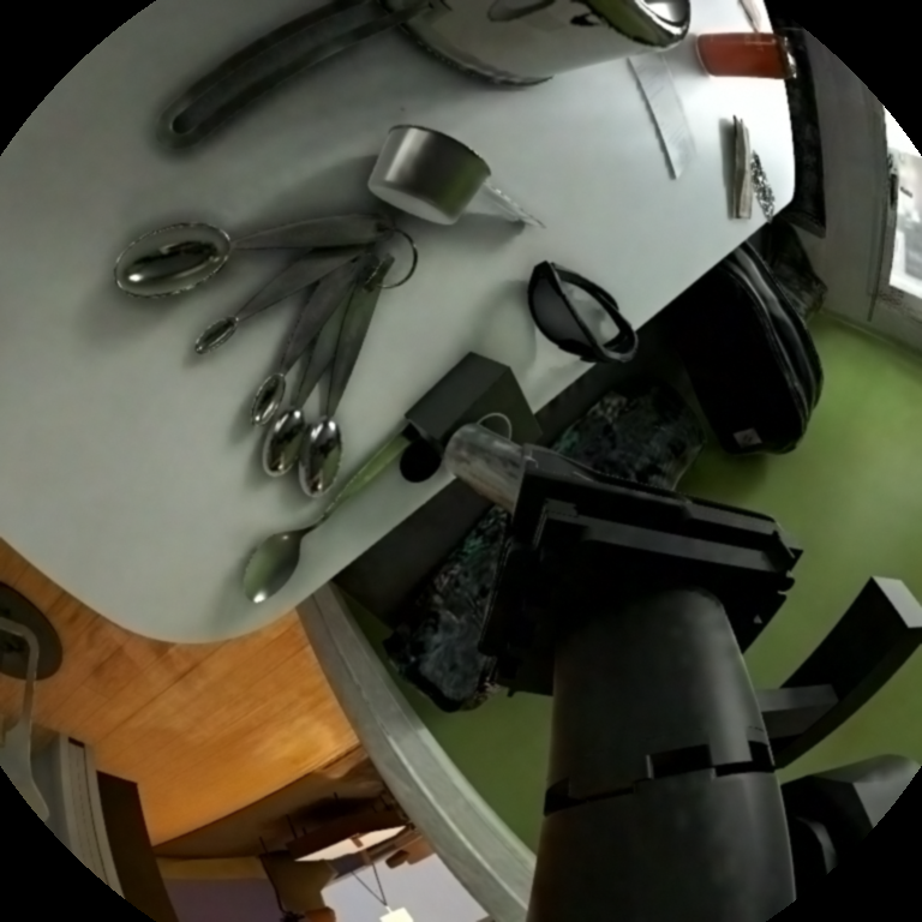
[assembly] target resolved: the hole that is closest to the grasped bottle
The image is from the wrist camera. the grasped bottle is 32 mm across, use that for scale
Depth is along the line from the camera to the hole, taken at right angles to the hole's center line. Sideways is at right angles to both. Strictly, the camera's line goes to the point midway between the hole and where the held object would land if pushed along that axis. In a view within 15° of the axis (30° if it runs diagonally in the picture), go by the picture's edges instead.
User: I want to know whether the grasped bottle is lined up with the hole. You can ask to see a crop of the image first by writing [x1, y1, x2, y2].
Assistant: [380, 360, 540, 520]
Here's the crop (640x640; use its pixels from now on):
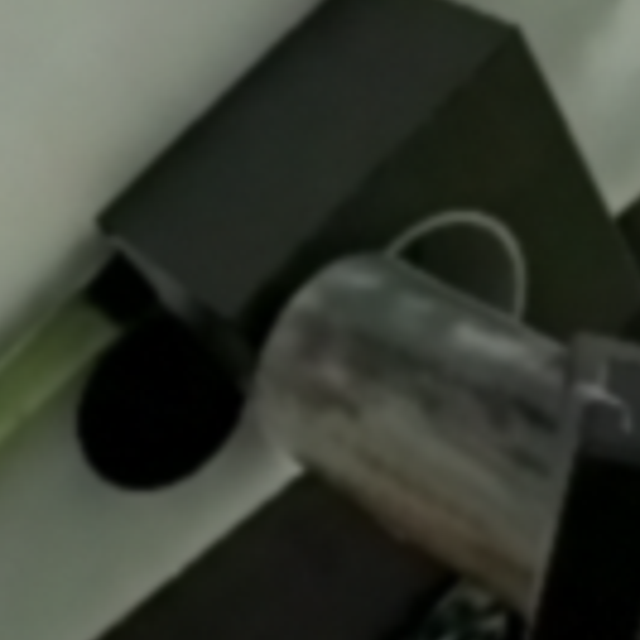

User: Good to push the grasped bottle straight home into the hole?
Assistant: No. Swing the grasped bottle's back end 3.5° down in the image and 5.4° toward the camera, pivoting on its leading end. Shift the grasped bottle 11.9 mm up in the image and 15.2 mm away from the camera. Then slide it straight in.

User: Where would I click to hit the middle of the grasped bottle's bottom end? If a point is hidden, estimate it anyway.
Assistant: (342, 357)

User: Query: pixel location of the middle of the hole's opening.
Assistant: (436, 322)

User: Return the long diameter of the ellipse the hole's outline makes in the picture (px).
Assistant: 216

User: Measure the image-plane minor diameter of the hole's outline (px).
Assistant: 145

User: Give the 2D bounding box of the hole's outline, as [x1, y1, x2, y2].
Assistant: [348, 221, 517, 419]

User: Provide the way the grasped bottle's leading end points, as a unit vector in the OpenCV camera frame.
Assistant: [-0.66, -0.42, 0.63]

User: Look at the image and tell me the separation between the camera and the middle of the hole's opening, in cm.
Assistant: 23.0 cm

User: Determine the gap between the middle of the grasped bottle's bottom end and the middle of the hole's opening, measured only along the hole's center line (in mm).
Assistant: 2.6

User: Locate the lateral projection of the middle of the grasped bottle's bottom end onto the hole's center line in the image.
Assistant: (447, 329)

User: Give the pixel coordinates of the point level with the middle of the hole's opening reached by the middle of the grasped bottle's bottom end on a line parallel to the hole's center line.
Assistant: (331, 350)

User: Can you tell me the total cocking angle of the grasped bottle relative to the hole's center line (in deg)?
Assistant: 6.4
